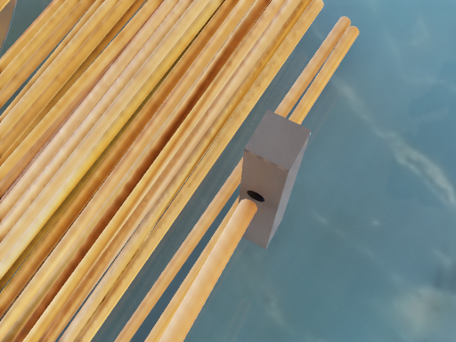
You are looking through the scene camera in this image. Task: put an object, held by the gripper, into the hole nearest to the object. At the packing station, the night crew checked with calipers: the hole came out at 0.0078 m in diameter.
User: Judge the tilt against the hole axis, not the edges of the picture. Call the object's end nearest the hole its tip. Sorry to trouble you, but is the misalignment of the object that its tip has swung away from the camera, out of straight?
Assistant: Yes
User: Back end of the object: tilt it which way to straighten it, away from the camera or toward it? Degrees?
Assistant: Away from the camera, 13°
